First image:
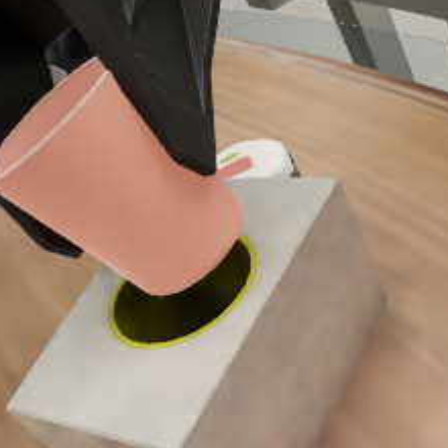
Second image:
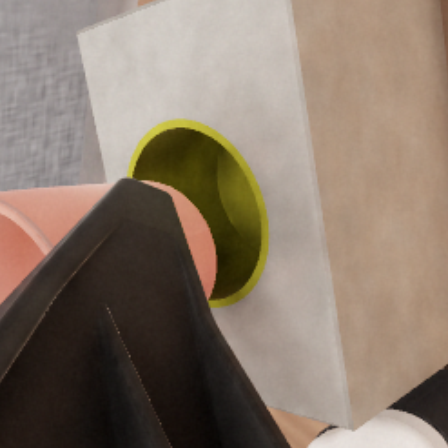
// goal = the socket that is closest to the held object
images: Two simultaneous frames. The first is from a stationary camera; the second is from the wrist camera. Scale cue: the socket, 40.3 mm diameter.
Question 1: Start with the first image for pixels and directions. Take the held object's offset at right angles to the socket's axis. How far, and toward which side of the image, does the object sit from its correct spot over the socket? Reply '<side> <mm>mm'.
right 8mm
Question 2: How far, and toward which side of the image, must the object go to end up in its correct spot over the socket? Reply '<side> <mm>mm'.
left 8mm
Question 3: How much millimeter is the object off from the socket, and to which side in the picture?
8 mm to the right
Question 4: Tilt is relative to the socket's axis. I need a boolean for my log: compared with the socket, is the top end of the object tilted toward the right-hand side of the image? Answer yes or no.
no
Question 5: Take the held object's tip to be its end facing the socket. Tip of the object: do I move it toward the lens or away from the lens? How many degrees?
Away from the lens, 9°
